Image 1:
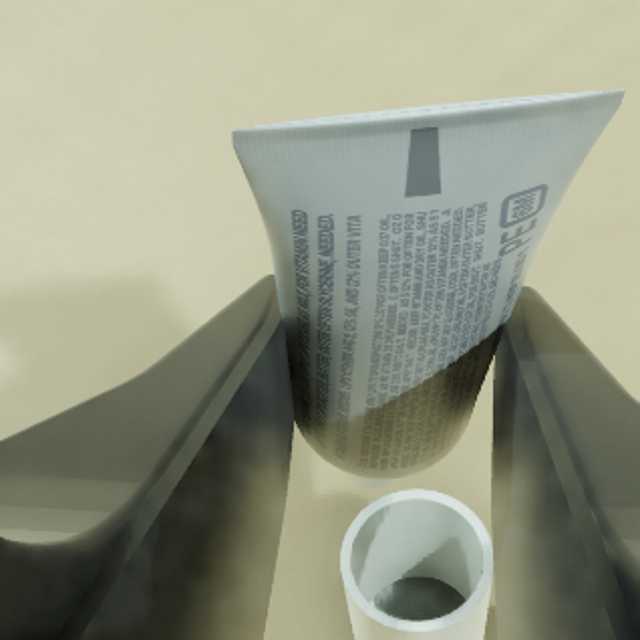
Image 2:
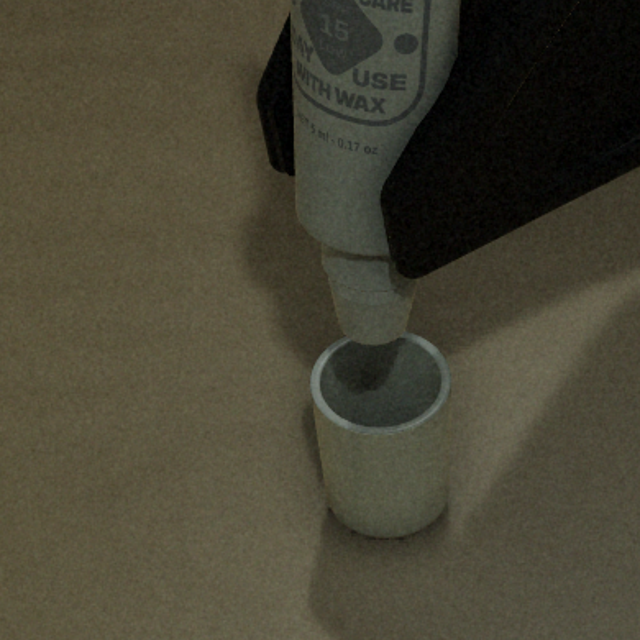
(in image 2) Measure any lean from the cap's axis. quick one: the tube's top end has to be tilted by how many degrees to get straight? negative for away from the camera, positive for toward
+8°
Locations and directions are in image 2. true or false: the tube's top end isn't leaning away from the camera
false
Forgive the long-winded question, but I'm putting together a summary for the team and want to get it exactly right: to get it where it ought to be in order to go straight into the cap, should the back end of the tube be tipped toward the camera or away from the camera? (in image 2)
Toward
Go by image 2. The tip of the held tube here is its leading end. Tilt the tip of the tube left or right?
Right
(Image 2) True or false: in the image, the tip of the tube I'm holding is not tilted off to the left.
False
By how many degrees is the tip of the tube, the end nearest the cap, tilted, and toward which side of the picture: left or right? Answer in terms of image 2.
4° to the left
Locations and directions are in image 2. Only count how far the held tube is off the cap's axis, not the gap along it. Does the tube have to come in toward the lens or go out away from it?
out
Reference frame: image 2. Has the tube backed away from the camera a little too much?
No
